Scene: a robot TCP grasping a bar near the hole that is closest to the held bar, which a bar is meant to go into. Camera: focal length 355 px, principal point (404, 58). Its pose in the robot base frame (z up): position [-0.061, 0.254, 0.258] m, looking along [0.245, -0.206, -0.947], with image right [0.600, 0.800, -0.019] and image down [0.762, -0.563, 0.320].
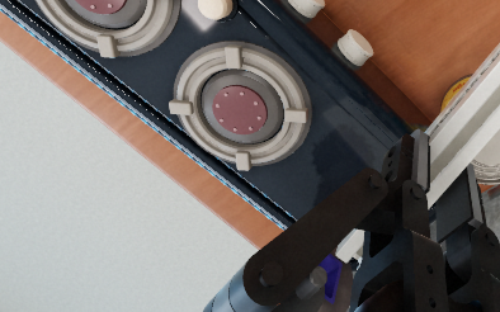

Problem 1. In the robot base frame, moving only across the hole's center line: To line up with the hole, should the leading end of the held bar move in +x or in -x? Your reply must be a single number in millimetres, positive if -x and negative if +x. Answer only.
-2
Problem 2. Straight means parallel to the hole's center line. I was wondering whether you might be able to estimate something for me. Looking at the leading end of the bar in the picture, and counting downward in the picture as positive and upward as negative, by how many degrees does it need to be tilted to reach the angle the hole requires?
-11°
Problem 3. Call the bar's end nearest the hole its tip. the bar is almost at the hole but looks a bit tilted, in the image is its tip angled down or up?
its tip is angled down.
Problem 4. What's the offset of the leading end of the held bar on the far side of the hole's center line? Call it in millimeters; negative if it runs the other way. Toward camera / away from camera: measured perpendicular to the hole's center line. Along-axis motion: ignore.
-8
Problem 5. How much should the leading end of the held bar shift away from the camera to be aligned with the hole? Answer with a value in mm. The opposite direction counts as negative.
8
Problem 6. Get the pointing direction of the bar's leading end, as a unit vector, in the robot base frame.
[0.27, -0.96, 0.10]
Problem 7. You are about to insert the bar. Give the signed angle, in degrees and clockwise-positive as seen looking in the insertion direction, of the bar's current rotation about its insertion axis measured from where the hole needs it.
+6°
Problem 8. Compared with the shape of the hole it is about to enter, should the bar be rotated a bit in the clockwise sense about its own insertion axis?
No
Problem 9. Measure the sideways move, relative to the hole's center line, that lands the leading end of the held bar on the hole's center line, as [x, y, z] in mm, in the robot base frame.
[2.1, 0.2, -8.7]
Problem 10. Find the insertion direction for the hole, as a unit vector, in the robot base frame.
[0.11, -0.99, 0.00]
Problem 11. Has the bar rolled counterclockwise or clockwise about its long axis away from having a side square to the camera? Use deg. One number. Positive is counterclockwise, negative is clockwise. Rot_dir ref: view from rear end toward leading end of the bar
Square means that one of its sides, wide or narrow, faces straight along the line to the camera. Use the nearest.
19
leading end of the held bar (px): (355, 252)
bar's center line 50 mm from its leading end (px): (413, 184)
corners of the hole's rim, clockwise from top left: (312, 243), (339, 264), (331, 299), (301, 276)
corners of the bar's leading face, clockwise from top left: (343, 227), (374, 249), (368, 278), (334, 255)
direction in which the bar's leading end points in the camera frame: [-0.61, 0.77, 0.17]
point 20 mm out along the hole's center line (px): (345, 252)
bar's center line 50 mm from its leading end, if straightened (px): (425, 200)
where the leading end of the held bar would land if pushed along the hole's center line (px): (315, 281)
